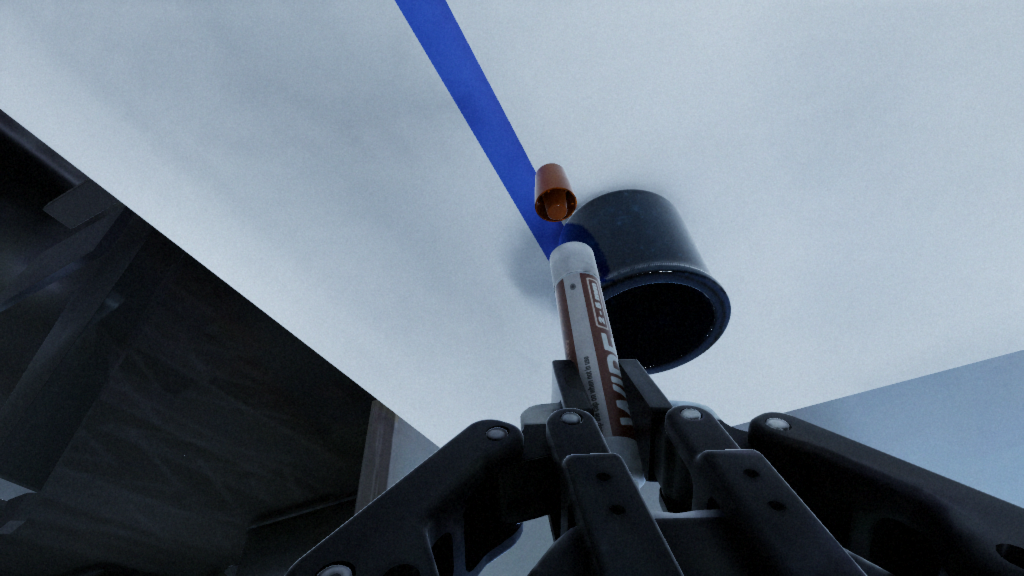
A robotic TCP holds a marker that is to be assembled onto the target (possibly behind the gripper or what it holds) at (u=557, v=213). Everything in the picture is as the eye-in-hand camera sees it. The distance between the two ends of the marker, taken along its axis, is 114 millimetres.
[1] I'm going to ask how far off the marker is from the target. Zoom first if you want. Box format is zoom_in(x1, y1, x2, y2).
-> zoom_in(510, 160, 680, 330)
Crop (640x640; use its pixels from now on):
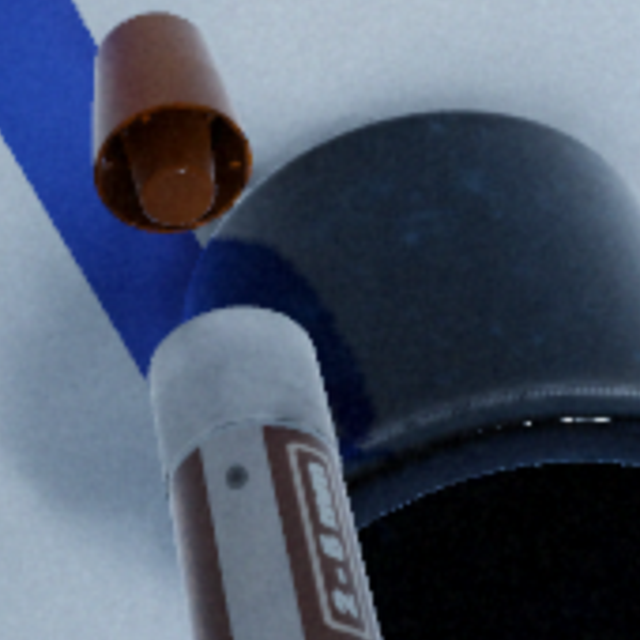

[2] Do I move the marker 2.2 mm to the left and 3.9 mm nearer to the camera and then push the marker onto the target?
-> Not yet. Tilt the marker's rear end 2 degrees nearer to the camera, pivoting on its leading end. Then make that move, and guide it straight on.
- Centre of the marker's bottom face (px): (231,367)
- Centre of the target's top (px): (178,199)
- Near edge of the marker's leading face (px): (220,307)
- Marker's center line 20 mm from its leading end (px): (258,506)
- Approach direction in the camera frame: [-0.05, -0.71, 0.70]
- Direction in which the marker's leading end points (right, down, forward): [-0.06, -0.74, 0.67]
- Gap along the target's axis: 25.4 mm
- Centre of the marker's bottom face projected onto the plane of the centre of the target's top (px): (202,221)
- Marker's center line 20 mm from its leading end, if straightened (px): (258,500)
